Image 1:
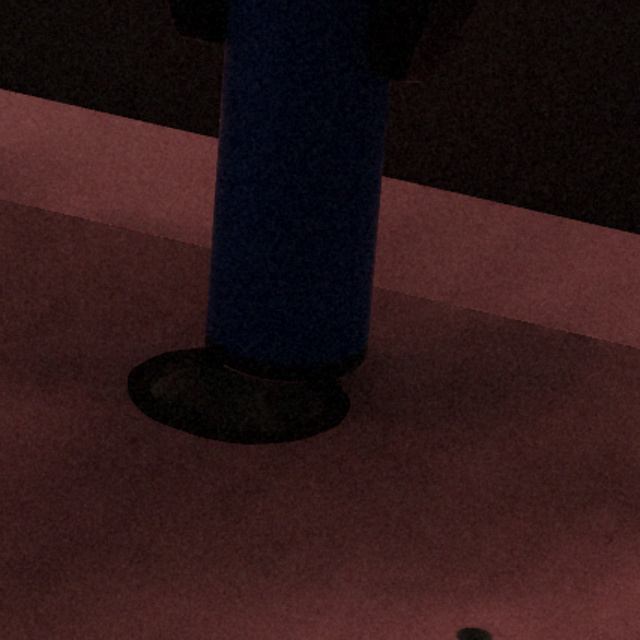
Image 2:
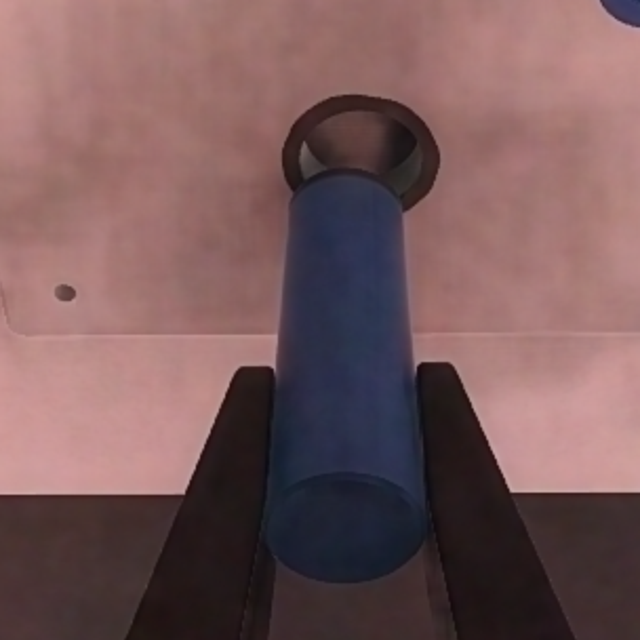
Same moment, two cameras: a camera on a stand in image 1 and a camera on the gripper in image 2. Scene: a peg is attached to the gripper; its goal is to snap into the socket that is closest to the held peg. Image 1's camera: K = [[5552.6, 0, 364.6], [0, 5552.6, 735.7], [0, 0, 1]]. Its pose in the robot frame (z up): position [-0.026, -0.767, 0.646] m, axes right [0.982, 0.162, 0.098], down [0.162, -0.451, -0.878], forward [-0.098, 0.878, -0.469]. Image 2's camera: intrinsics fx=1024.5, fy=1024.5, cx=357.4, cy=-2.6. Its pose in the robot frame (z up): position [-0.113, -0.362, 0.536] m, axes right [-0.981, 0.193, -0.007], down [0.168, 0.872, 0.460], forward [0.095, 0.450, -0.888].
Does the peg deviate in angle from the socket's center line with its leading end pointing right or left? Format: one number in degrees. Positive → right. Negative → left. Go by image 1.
1

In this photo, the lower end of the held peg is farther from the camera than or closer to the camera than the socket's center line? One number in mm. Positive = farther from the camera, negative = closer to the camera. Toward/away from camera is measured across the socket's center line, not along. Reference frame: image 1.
5.7

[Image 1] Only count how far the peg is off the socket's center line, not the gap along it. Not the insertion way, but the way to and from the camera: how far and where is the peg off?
5.7 mm too far from the camera

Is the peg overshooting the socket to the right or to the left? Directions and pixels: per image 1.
right

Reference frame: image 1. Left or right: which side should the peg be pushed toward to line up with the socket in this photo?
left

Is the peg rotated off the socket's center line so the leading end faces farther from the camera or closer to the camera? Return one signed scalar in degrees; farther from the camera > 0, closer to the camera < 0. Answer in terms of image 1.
1

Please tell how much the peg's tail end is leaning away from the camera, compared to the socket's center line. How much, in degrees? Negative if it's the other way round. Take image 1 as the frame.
-1
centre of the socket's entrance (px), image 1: (237, 393)
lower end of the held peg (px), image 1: (285, 350)
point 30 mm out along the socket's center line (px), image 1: (265, 107)
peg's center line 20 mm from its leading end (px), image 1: (300, 163)
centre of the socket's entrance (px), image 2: (361, 162)
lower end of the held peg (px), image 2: (345, 212)
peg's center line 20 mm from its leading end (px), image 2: (344, 314)
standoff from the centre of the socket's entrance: 2.5 mm
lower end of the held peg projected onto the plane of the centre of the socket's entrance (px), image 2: (345, 200)
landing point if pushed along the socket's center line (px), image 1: (283, 373)

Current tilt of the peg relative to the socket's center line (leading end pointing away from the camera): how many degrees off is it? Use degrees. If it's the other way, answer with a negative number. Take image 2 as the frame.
1
